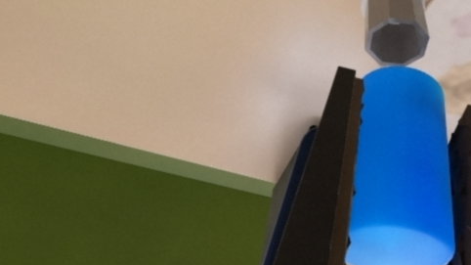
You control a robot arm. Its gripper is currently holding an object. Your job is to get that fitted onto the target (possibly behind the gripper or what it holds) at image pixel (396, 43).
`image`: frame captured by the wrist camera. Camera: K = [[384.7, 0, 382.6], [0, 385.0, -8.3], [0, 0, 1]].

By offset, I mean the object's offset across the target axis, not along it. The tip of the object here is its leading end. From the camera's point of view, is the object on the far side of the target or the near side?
The far side
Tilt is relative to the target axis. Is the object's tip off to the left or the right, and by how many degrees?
The right, 6°
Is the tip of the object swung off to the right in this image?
Yes.
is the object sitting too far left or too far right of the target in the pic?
too far left
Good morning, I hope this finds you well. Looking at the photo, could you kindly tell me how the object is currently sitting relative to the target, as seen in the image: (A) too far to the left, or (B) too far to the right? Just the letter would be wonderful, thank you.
A
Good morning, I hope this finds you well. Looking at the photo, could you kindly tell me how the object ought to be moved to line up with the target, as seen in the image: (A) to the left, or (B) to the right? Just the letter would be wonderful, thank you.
B
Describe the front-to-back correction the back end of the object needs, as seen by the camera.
Leaning toward the camera
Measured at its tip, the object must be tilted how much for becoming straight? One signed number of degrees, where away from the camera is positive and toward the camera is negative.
+2°
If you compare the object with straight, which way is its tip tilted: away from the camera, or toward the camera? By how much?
Toward the camera, 2 degrees
